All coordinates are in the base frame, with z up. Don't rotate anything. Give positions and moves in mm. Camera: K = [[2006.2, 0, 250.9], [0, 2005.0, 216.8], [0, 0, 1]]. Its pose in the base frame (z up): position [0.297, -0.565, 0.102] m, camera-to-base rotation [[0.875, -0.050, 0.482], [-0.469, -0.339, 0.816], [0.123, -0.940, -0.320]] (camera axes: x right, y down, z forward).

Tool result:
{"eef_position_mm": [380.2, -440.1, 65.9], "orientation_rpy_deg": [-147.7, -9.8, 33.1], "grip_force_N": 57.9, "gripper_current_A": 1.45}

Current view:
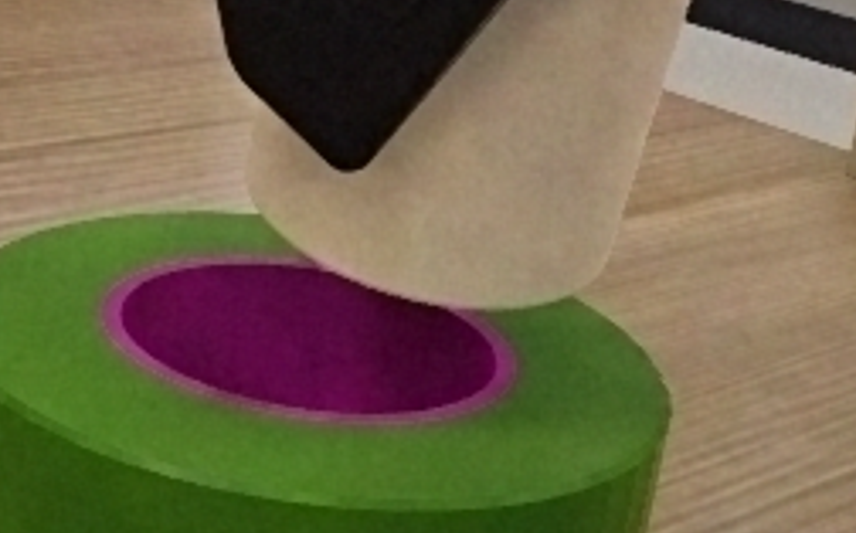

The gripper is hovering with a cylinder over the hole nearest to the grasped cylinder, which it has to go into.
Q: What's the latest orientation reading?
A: [-147.7, -9.8, 33.1]
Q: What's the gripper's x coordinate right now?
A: 380.2 mm
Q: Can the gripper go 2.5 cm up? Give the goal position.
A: [380.2, -440.1, 90.9]
